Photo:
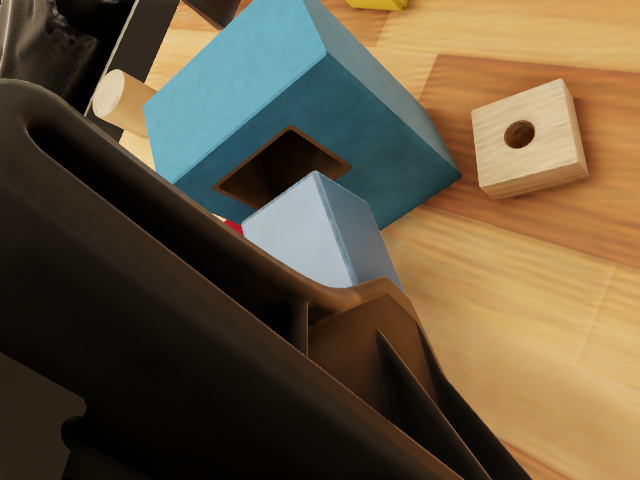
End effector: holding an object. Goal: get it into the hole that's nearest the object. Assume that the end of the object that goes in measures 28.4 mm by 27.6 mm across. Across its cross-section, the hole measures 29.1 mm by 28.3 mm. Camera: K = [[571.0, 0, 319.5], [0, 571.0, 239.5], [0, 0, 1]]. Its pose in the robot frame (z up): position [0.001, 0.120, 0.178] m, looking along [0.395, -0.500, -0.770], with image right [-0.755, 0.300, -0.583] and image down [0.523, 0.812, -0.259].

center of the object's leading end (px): (305, 210)
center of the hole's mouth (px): (284, 177)
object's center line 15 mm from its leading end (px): (320, 254)
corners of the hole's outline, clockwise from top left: (216, 187), (289, 128), (348, 167), (280, 217)
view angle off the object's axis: 57 degrees
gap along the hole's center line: 12.5 mm
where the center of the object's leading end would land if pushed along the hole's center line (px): (293, 178)
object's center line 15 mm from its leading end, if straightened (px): (321, 253)
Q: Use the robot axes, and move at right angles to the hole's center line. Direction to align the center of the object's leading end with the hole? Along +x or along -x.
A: +x
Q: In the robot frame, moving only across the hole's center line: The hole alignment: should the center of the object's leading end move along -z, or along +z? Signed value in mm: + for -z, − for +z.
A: -2.9
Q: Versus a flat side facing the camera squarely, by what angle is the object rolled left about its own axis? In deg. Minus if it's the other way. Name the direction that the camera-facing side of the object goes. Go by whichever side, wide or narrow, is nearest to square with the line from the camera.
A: 28
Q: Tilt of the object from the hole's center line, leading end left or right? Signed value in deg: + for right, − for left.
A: 1
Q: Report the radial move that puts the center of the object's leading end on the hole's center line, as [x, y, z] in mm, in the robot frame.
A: [1.2, 0.0, 2.9]
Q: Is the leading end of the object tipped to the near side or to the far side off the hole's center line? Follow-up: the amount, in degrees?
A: 1 degree to the near side
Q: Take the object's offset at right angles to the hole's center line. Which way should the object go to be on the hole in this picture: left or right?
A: left
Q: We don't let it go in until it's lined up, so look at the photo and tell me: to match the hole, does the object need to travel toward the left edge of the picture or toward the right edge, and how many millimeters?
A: Toward the left edge, 2.4 mm
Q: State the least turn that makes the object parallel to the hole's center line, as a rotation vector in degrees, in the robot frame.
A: [0, 0, 1]
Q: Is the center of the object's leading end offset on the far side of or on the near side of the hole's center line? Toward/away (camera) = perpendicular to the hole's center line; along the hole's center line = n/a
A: far side
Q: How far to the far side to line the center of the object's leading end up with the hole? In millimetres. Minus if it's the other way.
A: -2.0
